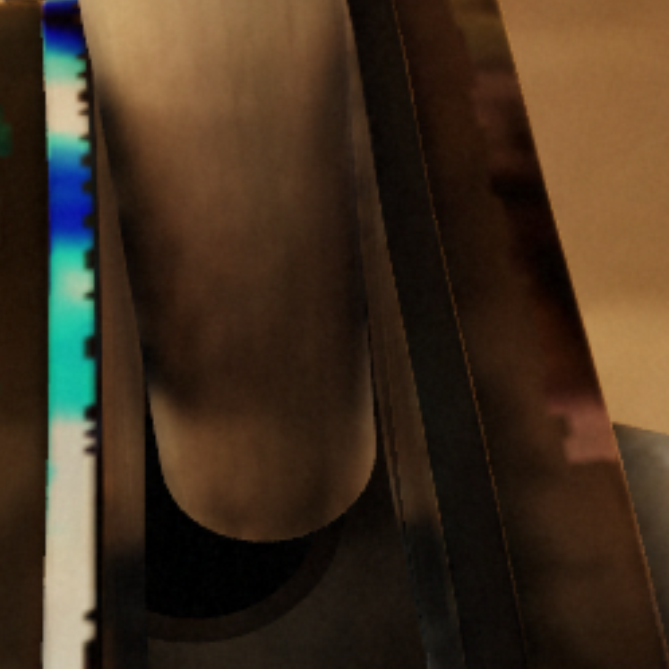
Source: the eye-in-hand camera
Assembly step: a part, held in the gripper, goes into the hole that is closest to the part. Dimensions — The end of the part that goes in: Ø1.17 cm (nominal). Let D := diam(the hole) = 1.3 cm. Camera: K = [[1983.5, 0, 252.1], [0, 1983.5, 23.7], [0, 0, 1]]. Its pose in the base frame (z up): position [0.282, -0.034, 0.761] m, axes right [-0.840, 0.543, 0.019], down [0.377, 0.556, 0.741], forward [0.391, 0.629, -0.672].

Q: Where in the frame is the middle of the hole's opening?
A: [200, 505]
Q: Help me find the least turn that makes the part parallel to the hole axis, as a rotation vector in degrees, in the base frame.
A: [-8, 5, -1]
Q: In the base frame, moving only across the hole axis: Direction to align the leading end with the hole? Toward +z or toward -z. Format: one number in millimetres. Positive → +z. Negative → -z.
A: 2
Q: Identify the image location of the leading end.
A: [269, 459]
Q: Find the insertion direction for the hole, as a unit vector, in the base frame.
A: [0.48, 0.88, 0.00]
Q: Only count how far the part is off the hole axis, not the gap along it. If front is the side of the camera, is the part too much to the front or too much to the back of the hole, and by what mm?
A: Too much to the back, 1 mm.
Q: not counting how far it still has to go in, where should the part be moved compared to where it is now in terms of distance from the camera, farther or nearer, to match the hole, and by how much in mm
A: nearer, 1 mm
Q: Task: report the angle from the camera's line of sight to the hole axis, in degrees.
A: 29
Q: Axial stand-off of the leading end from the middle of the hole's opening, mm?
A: 1 mm
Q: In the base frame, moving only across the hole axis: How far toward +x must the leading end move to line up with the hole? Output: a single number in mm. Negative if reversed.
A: 3
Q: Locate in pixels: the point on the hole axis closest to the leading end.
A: [199, 496]
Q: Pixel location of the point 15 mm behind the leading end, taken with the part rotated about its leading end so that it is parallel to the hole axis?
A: [248, 303]
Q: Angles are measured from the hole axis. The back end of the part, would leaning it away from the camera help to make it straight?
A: No
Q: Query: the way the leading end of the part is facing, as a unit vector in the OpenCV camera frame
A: [0.08, 0.78, 0.62]
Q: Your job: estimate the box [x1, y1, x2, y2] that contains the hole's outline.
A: [81, 399, 320, 619]
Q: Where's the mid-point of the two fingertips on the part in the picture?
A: [228, 113]
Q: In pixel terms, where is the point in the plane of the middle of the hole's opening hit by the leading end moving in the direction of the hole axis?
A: [270, 468]
